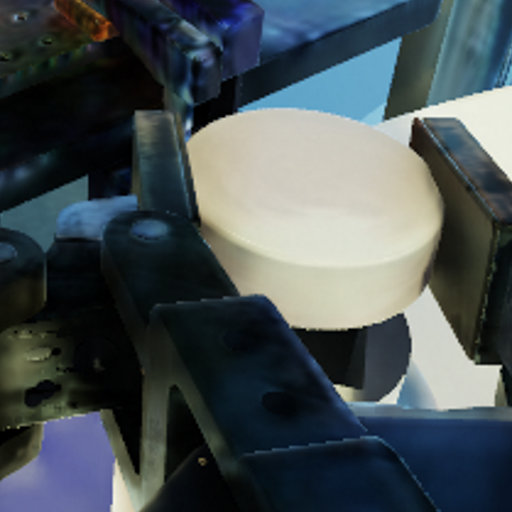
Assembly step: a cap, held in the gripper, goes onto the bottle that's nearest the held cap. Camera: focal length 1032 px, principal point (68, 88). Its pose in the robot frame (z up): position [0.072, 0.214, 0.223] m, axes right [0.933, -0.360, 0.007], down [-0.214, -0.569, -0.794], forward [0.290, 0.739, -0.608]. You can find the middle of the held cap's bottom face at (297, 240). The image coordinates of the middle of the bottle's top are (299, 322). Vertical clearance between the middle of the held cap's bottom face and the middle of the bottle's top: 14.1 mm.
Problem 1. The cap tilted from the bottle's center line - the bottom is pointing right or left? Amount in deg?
1° right
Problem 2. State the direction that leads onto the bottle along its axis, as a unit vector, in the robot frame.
[0.00, 0.00, -1.00]
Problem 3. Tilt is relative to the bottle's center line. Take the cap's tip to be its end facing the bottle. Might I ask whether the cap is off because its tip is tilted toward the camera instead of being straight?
Yes
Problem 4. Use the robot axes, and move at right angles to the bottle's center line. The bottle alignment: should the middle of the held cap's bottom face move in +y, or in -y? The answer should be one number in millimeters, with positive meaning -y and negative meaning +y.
5
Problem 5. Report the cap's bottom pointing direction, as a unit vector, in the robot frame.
[-0.05, -0.10, -0.99]
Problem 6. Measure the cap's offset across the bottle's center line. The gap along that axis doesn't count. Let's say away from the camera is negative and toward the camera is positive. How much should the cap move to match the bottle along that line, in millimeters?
+4 mm
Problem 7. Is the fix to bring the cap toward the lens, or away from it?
Toward the lens, 4 mm.
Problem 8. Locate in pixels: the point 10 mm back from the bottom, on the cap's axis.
(306, 188)
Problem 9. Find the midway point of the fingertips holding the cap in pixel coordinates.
(288, 168)
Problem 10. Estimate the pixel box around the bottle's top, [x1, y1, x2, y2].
[190, 243, 410, 416]
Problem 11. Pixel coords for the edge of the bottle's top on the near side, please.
(281, 411)
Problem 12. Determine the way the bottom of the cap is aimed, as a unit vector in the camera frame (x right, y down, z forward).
[-0.02, 0.86, 0.51]
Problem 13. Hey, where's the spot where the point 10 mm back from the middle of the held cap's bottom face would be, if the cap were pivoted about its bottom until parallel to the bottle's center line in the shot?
(307, 193)
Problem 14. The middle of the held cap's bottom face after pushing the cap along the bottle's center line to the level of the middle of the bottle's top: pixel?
(285, 300)
